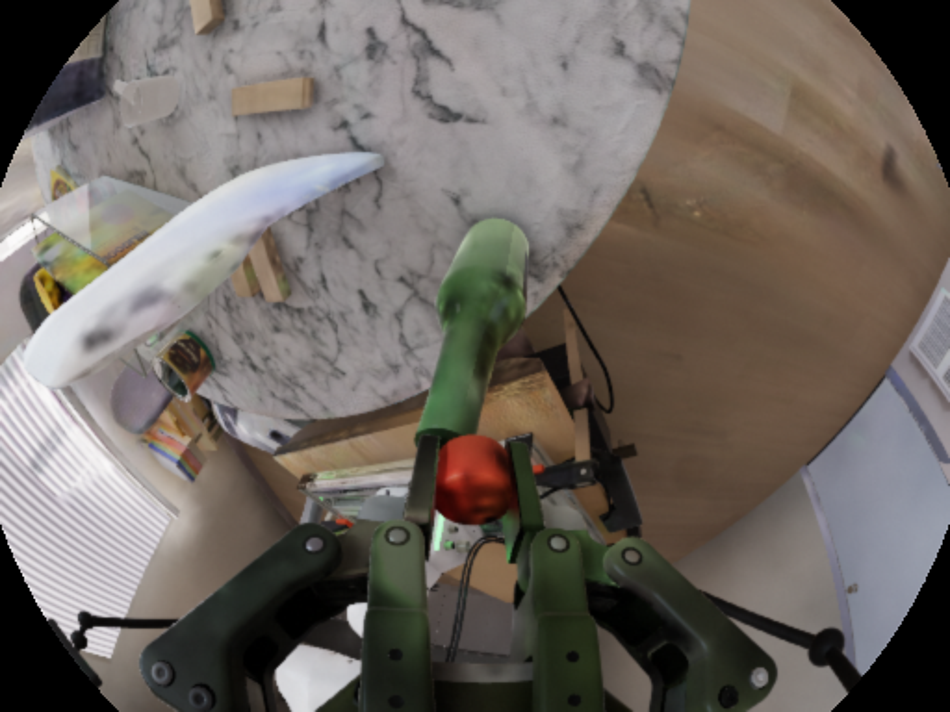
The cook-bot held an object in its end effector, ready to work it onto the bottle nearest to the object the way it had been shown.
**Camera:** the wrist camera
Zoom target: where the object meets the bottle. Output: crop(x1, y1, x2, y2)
crop(380, 320, 610, 550)
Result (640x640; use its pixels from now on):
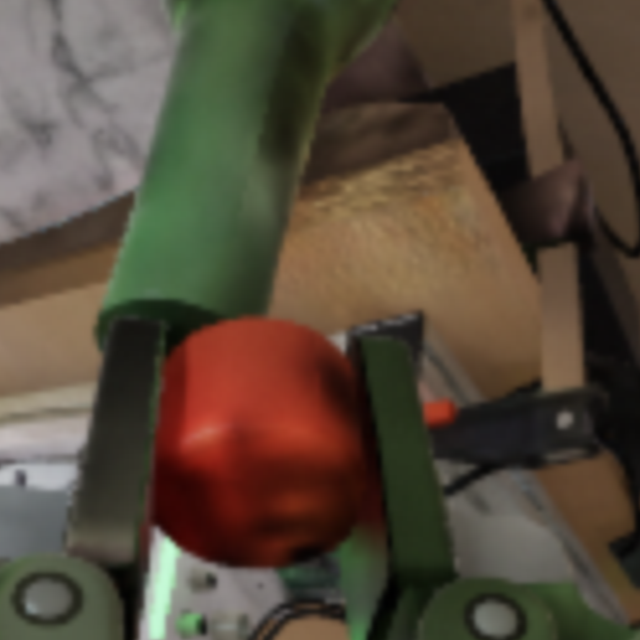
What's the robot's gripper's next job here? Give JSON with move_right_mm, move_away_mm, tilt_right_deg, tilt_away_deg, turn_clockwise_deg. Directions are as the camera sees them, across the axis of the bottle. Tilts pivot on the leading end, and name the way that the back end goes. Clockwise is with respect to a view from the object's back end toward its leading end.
{"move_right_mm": -11.0, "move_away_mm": 0.2, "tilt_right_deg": -7, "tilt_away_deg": 16, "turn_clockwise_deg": 0}
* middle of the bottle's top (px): [175, 351]
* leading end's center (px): [257, 395]
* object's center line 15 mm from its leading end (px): [259, 485]
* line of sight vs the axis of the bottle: 56.4°
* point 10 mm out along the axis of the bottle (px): [158, 418]
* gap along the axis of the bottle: 4 mm
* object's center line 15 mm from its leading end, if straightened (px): [237, 503]
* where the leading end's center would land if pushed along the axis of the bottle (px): [262, 370]
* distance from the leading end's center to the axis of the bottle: 11 mm
